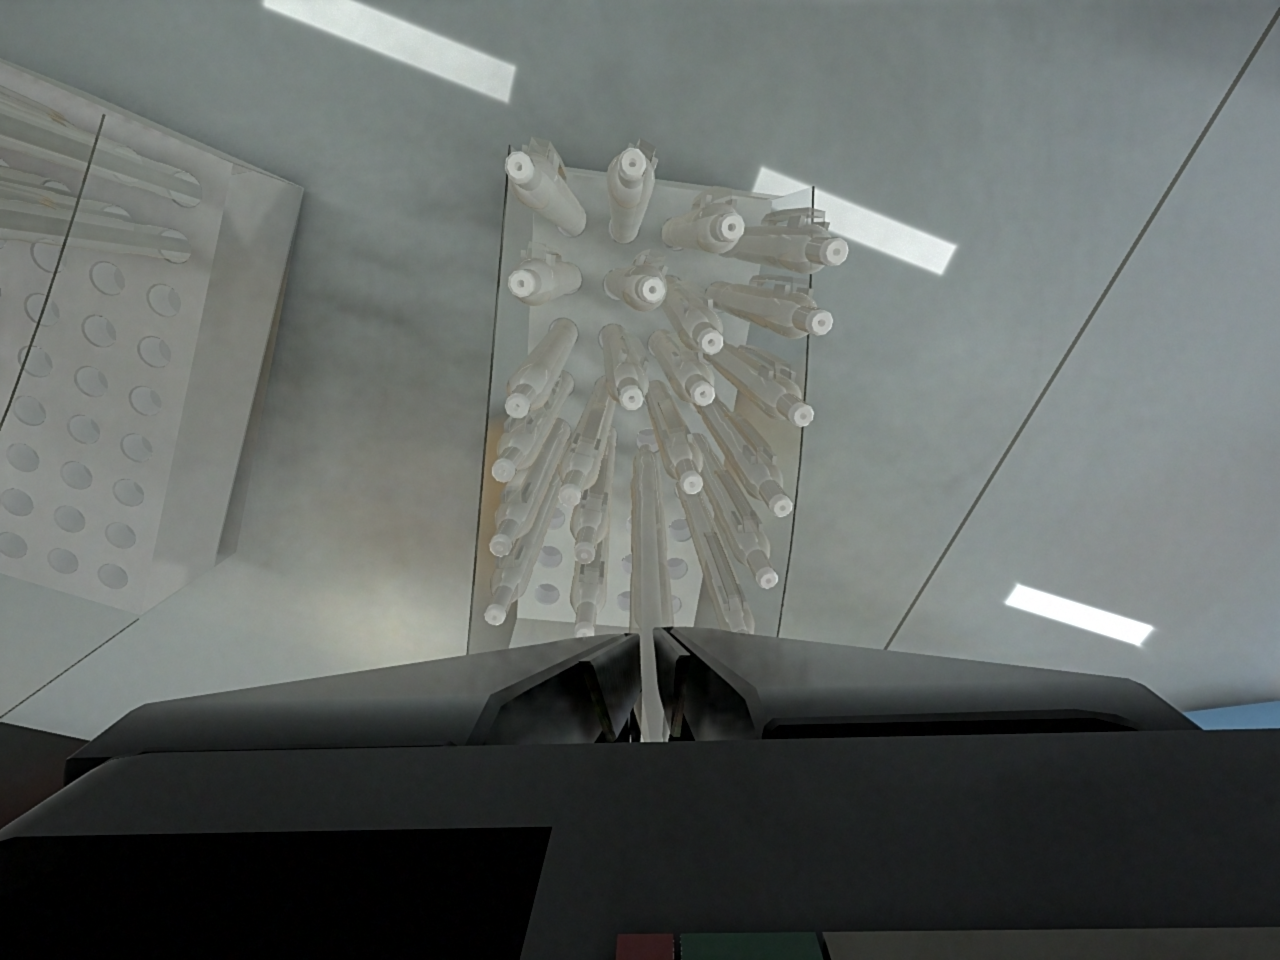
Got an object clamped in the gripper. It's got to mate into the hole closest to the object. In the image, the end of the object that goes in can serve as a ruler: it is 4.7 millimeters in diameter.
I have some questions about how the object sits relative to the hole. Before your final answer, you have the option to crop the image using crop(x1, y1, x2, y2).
crop(600, 390, 700, 490)
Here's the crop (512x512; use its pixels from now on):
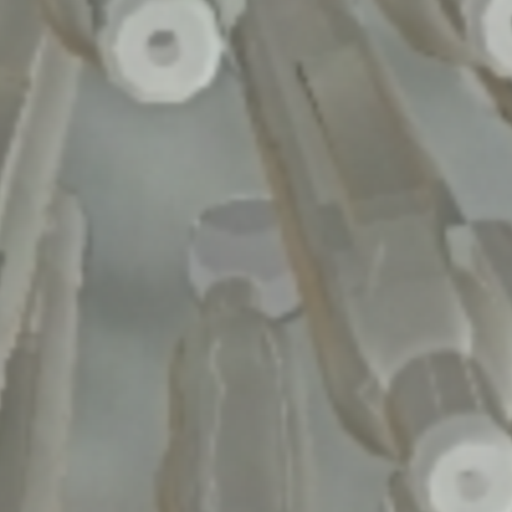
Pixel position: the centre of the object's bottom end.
(234, 297)
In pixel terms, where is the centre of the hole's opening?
(253, 263)
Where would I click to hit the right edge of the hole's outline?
(319, 256)
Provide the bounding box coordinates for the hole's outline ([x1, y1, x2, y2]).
[188, 200, 319, 324]
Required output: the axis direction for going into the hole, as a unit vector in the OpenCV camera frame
[-0.02, -0.39, 0.92]
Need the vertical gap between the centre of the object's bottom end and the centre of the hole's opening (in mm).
2
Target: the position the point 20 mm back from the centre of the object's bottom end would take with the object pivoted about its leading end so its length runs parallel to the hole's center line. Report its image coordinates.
(242, 400)
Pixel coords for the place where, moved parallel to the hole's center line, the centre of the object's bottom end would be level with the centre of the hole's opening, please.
(233, 287)
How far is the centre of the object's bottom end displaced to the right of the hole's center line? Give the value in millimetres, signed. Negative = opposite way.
-2
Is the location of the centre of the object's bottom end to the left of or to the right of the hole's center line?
left
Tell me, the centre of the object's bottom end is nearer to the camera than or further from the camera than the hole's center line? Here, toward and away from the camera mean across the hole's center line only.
further
